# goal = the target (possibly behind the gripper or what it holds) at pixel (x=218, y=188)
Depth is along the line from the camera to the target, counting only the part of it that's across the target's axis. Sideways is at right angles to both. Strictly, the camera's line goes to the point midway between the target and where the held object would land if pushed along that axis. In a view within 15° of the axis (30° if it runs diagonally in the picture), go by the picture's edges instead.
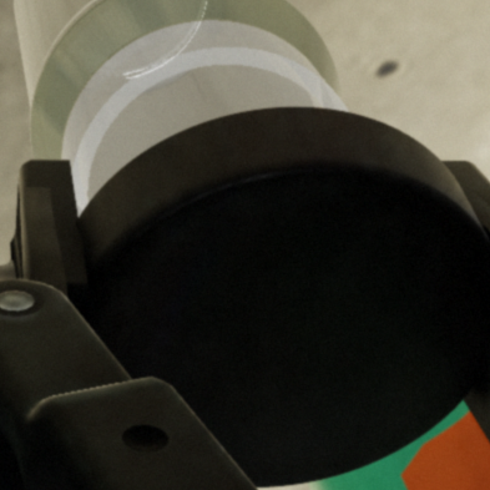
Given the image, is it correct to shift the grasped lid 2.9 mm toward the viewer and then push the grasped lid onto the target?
No. Swing the grasped lid's rear end 6 deg to the right and 11 deg toward the viewer, pivoting on its leading end. Then make that move, and push it straight on.
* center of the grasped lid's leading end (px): (264, 278)
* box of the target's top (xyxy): [69, 46, 365, 318]
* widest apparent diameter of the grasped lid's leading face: 421 px
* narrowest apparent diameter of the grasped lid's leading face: 309 px
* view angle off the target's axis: 27 deg
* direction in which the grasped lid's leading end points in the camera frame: [-0.03, -0.56, 0.83]

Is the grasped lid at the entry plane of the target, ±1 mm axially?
no
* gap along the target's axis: 20.9 mm
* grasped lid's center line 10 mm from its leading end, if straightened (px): (285, 320)
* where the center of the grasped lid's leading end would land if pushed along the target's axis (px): (228, 205)
